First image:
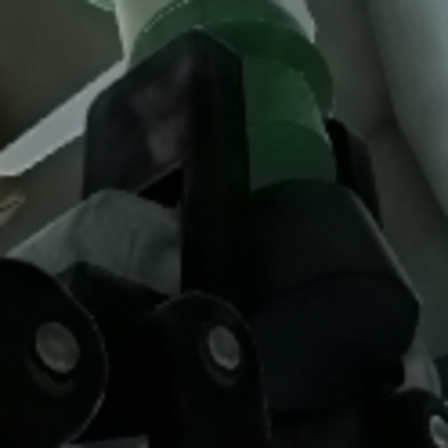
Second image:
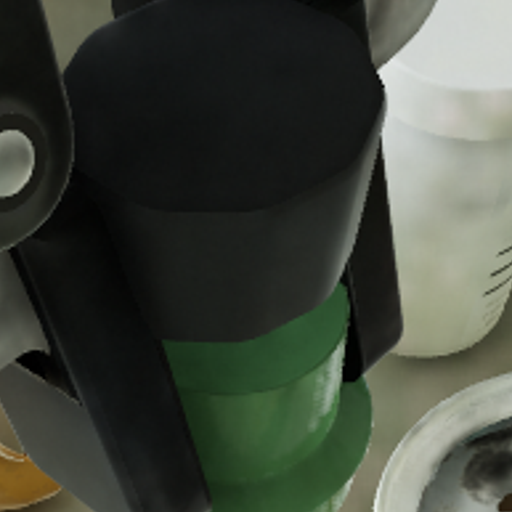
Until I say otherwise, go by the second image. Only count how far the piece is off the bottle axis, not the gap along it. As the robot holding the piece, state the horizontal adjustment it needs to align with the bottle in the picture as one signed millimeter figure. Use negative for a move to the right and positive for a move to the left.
-2.1 mm
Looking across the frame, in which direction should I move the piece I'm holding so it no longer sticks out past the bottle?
To the right.
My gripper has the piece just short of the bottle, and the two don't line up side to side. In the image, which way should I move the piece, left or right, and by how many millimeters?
Right, 2.1 mm
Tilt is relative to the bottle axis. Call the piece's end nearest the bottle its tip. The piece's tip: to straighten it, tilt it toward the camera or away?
Toward, by 4°.
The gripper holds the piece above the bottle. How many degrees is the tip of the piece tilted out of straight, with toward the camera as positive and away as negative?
-4°
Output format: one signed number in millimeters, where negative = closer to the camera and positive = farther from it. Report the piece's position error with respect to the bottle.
-0.8
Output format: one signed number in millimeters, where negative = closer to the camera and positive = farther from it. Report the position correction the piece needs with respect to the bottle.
0.8
